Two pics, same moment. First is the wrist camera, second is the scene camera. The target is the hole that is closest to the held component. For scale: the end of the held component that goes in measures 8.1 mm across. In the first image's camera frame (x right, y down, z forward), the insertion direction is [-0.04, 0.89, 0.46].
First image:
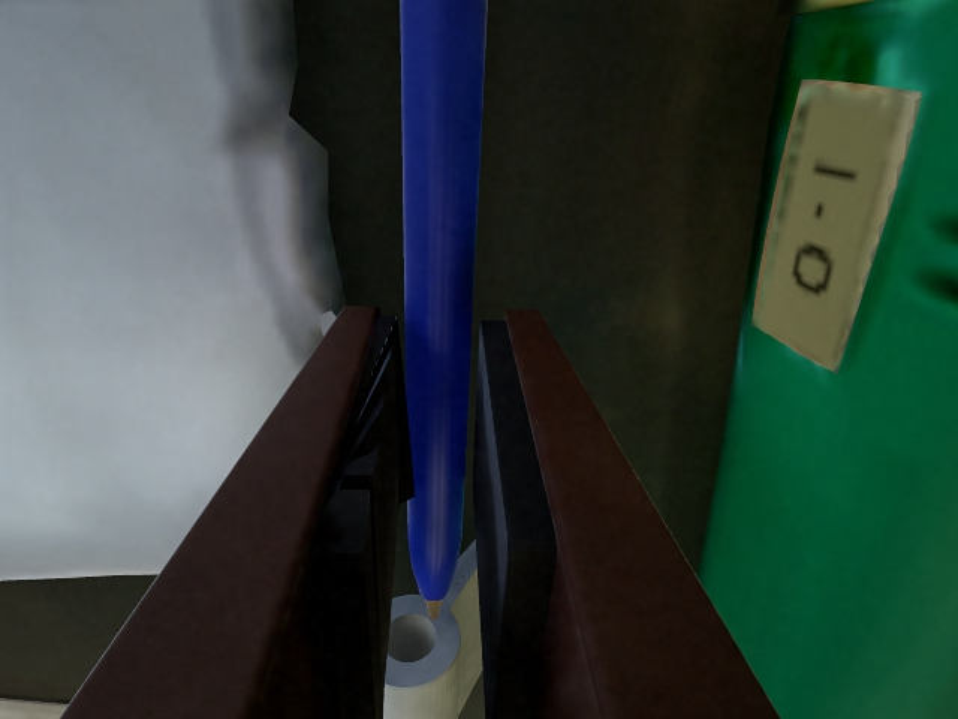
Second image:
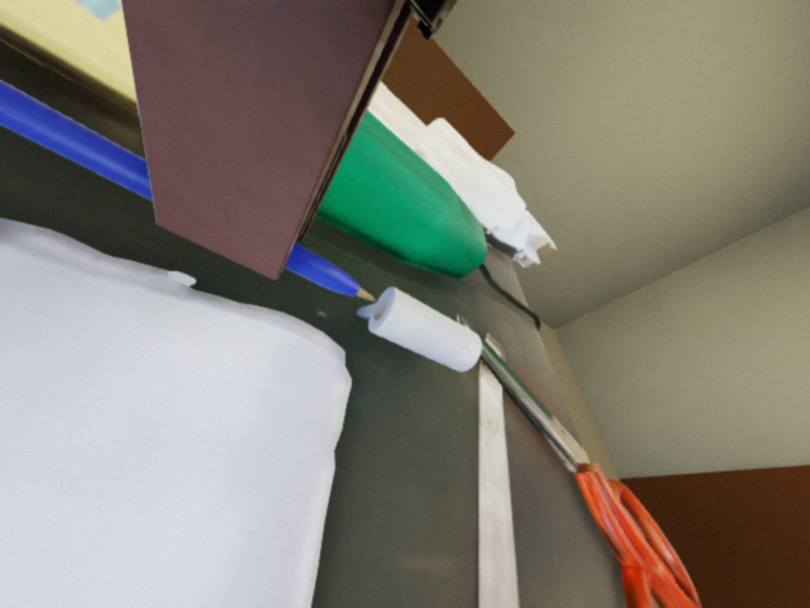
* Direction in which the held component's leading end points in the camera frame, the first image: [-0.05, 0.89, 0.46]
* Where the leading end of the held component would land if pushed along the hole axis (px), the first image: [433, 627]
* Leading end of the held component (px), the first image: [433, 621]
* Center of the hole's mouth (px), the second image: [381, 308]
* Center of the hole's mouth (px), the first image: [409, 637]
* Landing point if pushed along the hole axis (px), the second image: [380, 303]

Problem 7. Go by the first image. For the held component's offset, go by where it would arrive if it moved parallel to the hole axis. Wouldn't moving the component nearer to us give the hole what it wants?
Yes

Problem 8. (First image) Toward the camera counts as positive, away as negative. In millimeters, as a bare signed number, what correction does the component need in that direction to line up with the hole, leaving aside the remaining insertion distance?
1.4

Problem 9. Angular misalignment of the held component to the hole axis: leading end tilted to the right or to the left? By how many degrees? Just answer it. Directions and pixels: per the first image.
Left, 0.5°
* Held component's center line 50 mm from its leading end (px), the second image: [218, 218]
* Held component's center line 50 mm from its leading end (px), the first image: [437, 358]
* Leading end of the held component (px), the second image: [376, 301]
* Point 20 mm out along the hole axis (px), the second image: [326, 280]
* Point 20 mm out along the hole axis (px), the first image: [407, 550]
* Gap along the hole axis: 1.6 mm

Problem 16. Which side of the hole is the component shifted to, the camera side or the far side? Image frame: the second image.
The far side, 4.0 mm.
